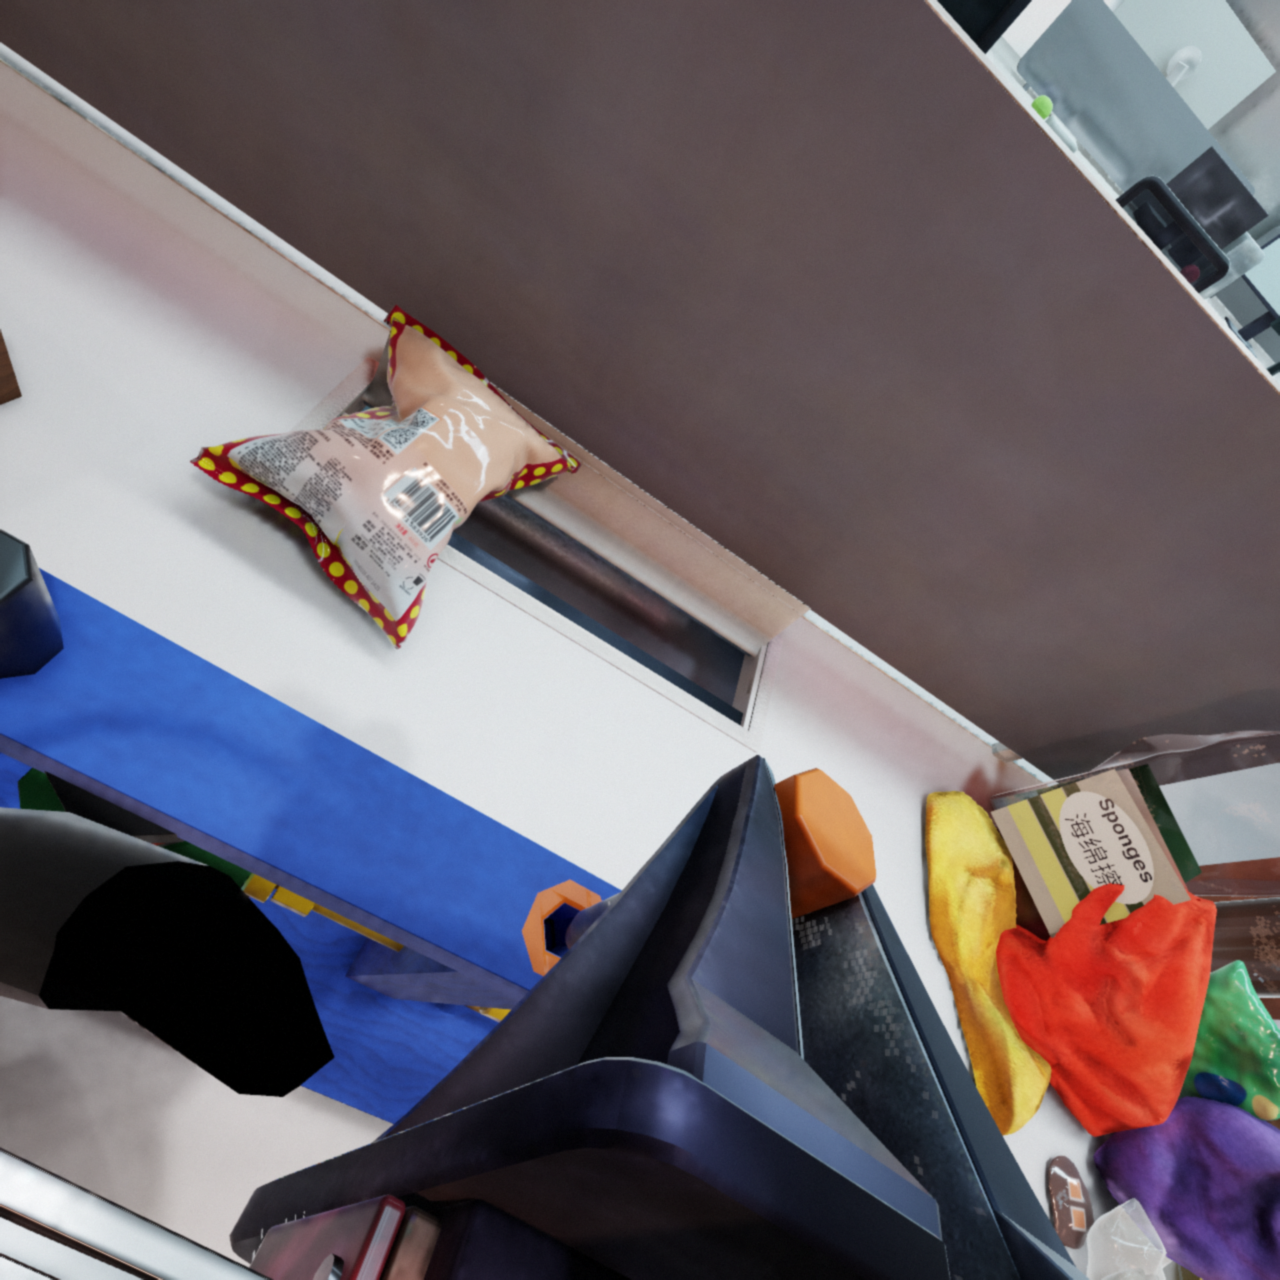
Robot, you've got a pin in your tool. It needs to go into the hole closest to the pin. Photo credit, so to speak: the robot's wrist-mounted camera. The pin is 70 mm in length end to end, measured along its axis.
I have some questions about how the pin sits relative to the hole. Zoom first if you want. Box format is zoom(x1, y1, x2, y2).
zoom(480, 880, 630, 1030)
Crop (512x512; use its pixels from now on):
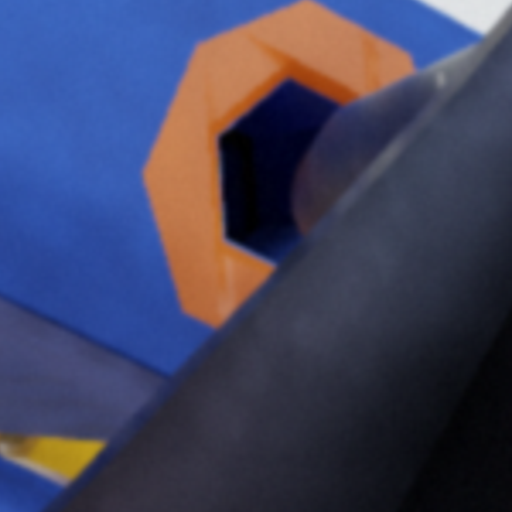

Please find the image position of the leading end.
(329, 202)

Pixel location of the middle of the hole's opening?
(301, 176)

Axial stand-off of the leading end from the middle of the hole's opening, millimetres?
13.9 mm

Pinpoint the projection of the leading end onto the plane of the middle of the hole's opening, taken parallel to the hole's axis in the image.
(243, 212)

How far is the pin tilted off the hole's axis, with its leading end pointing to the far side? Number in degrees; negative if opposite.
-13

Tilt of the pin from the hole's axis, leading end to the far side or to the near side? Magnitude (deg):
near side, 13 deg

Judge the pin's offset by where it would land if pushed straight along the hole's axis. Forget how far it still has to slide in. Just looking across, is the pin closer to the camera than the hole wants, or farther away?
closer

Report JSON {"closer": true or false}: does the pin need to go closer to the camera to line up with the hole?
{"closer": false}

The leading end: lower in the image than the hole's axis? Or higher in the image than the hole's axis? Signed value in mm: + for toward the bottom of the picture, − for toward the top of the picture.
1.8

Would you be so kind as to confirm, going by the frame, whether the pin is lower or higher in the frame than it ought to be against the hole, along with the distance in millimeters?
Lower, 1.8 mm
